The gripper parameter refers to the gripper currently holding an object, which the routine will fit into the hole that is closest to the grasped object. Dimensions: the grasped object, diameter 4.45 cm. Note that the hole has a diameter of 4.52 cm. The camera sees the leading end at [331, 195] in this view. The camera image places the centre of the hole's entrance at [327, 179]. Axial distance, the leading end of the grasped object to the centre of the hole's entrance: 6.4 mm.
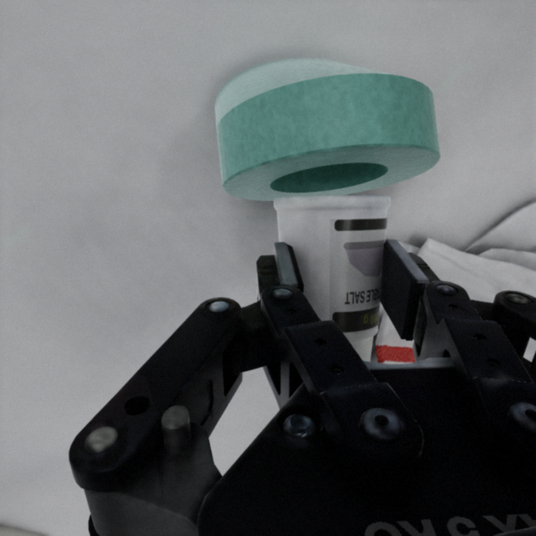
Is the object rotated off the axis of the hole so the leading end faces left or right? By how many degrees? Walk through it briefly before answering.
Leading end at [331, 195]
30 mm back along its center line: [330, 272]
If it were straight, that would be at [339, 273]
The difference has a component of 9.8 px left
At about 2.6 px/mm, that's 9.8 / 2.6 = 3.8 mm
Its back end leans asin(3.8 / 30) = 7° that way, so its leading end points right
Final answer: 7° right
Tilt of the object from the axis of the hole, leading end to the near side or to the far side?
near side
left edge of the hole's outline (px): [270, 187]
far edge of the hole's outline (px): [329, 190]
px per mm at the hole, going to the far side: 0.5
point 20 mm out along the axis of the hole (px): [333, 231]
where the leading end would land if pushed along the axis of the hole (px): [329, 179]
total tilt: 11°
